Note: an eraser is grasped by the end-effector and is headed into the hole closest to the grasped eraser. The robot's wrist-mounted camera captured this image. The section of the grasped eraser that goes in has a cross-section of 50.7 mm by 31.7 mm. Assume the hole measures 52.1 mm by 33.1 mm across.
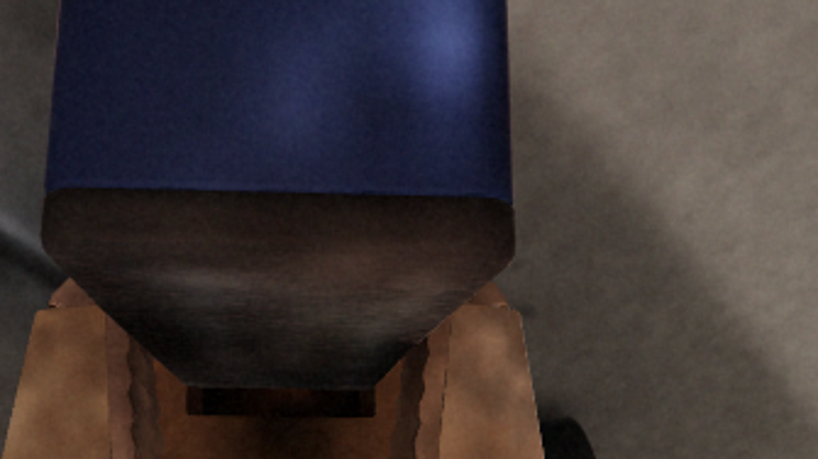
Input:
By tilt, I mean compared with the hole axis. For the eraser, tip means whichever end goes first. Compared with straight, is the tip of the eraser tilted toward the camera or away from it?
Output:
The tip is tilted 7° away from the camera.

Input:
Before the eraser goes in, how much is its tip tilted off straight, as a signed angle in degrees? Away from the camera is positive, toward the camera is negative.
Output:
+7°

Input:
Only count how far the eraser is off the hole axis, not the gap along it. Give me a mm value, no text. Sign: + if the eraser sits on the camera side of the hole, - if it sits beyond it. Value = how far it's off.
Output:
-5.3

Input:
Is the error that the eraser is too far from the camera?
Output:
Yes

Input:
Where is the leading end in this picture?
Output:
(279, 331)

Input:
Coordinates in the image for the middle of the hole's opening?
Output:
(281, 358)

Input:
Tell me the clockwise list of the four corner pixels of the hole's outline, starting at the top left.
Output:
(191, 302), (372, 304), (375, 417), (185, 415)

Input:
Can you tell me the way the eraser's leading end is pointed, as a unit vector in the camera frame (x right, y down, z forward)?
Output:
[-0.02, 0.17, 0.99]

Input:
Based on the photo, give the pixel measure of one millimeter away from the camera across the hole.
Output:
3.4

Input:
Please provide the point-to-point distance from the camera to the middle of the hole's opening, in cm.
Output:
20.1 cm

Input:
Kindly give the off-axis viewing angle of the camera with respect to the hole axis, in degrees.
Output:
16

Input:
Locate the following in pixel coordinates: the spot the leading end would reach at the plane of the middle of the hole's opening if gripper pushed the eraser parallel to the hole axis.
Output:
(280, 340)

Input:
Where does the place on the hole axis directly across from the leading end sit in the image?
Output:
(281, 350)

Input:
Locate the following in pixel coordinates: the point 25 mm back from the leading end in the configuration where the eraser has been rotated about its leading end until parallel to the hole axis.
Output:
(279, 297)
